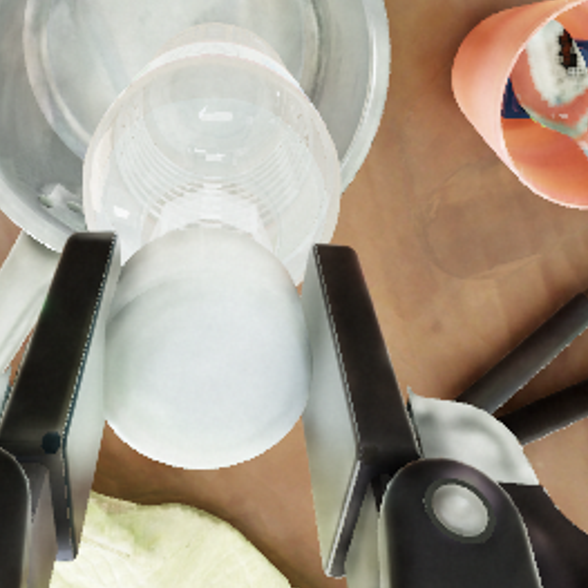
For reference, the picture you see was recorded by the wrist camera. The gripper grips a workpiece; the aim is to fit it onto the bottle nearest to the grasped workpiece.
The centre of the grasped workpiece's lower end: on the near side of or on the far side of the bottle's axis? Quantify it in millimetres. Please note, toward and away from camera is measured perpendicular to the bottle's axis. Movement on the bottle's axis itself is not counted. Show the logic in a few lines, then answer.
Leading end at (203, 318), bottle at (208, 272)
Gap along the axis ≈ 19.9 mm
Pushed straight on, it lands at (206, 264)
Its miss has a component of 7.9 px to the near side
Scale that way ≈ 5.06 px/mm
Offset = 7.9 / 5.06 = 1.6 mm
Answer: 1.6 mm to the near side
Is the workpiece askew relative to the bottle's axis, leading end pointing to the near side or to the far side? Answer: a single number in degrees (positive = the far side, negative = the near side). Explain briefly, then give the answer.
If it were straight, the workpiece would be seen about 28° from end-on
It's seen about 27° from end-on
Its back end leans 28 - 27 = 1° to the near side, so its leading end points to the far side
Answer: 1
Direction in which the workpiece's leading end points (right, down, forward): [-0.03, -0.27, 0.96]
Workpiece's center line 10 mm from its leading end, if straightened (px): (201, 353)
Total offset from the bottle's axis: 1.6 mm
